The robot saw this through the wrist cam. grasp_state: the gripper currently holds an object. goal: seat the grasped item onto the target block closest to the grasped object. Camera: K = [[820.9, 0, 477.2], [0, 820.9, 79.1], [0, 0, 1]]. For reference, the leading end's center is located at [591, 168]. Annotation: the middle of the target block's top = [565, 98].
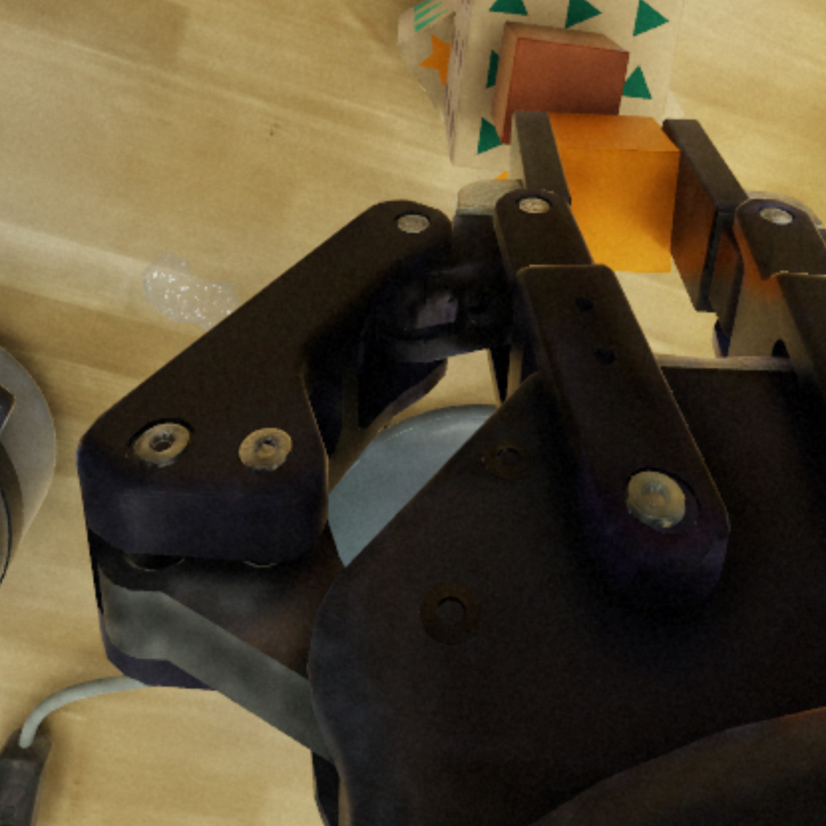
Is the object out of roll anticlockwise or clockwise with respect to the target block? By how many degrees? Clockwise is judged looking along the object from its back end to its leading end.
Anticlockwise, 6°
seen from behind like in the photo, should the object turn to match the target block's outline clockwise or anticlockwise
clockwise
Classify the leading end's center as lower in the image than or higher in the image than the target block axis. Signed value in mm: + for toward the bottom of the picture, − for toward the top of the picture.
+15
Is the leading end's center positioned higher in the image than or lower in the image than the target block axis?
Lower
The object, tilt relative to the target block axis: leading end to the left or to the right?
Right
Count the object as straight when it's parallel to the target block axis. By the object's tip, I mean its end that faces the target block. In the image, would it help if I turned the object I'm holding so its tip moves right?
No
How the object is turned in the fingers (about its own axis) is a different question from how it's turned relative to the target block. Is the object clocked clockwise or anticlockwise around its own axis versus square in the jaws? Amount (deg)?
0°
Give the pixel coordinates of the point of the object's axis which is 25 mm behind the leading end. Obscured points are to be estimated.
[612, 210]
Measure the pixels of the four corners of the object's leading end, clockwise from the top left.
[538, 111], [653, 116], [642, 223], [531, 219]
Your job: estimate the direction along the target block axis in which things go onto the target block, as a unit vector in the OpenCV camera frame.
[-0.08, -0.22, 0.97]
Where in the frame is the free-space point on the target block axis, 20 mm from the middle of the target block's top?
[583, 123]
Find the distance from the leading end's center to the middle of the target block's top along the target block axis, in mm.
3 mm
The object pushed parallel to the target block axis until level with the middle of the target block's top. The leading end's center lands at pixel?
[588, 163]
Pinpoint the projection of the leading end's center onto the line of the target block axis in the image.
[568, 102]
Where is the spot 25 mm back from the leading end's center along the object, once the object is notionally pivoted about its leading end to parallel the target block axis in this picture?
[619, 210]
